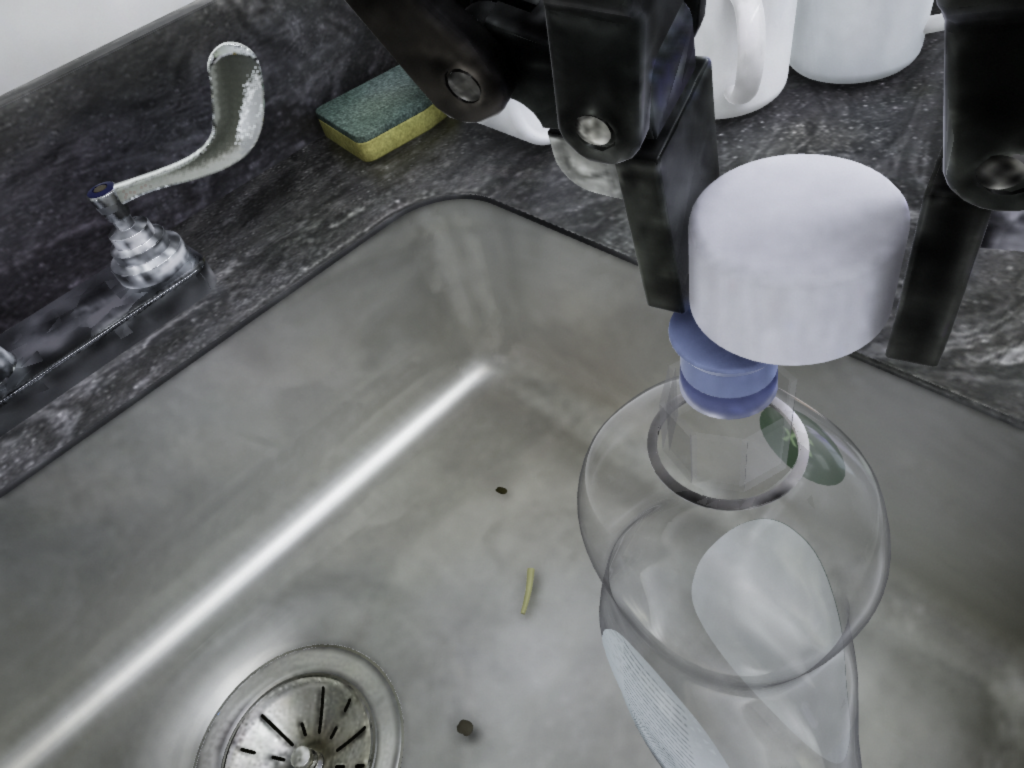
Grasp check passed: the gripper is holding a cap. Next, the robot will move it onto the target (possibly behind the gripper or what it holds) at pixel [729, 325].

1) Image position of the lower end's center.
(786, 295)
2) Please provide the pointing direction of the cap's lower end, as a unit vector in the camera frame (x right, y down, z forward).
[0.21, 0.64, 0.74]
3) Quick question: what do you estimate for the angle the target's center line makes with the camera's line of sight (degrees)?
46 degrees
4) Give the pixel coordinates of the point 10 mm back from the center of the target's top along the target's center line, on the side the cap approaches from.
(730, 281)
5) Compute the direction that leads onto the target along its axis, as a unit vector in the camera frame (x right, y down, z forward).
[0.20, 0.66, 0.73]
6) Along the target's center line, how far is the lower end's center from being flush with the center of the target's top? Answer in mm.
3.3 mm
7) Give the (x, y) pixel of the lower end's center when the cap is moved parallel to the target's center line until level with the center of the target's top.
(785, 309)
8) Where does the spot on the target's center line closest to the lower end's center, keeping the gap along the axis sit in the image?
(729, 311)
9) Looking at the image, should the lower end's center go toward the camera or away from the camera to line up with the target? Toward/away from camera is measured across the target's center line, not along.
toward
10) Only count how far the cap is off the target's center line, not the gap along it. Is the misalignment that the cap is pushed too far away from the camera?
Yes
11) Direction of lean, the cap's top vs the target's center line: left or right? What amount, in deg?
0 degrees
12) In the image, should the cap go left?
Yes
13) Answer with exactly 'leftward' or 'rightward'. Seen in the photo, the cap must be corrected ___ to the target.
leftward
